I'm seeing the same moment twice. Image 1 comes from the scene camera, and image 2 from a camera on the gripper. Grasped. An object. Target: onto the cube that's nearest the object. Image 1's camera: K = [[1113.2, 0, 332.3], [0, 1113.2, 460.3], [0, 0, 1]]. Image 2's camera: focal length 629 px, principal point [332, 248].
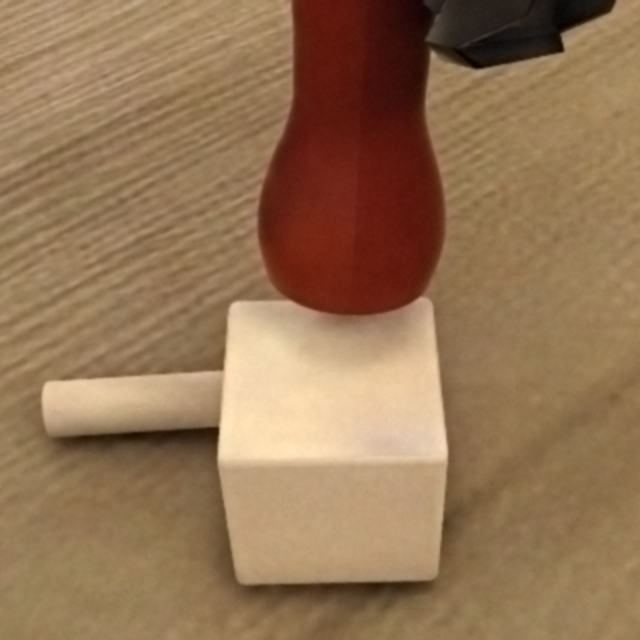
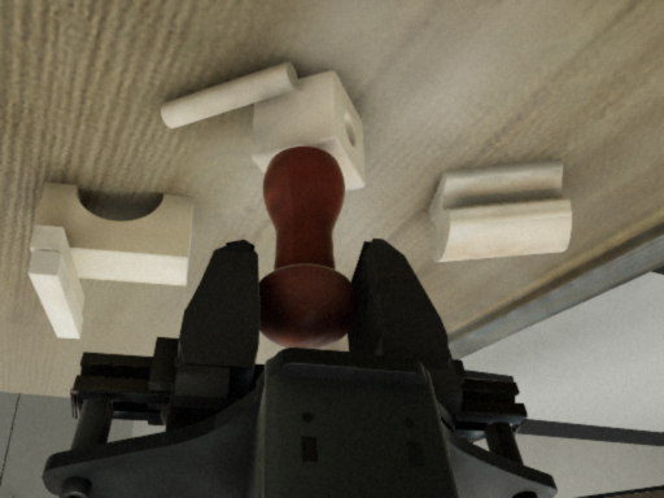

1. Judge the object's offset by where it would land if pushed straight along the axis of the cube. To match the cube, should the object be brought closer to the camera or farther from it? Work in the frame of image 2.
Farther
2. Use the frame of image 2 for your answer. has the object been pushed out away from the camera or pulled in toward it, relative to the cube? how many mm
pulled in toward the camera, 11.9 mm
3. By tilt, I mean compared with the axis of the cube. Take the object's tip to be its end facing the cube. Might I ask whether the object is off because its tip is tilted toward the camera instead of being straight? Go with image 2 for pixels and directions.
No
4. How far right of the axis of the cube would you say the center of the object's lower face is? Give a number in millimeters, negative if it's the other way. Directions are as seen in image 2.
-2.1
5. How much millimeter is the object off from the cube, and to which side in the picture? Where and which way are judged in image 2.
2.1 mm to the left
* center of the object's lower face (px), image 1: [348, 271]
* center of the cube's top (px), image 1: [331, 368]
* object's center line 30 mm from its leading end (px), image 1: [361, 50]
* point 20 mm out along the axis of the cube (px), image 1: [327, 246]
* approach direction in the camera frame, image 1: [0.02, 0.66, 0.75]
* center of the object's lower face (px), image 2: [303, 171]
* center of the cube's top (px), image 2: [310, 175]
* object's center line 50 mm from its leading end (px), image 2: [305, 314]
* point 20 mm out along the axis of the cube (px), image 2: [310, 228]
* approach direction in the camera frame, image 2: [-0.01, -0.89, 0.46]
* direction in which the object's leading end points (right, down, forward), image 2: [-0.03, -0.82, 0.58]
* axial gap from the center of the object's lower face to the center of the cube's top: 6.6 mm
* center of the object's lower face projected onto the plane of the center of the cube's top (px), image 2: [303, 153]
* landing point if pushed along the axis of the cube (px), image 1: [349, 308]
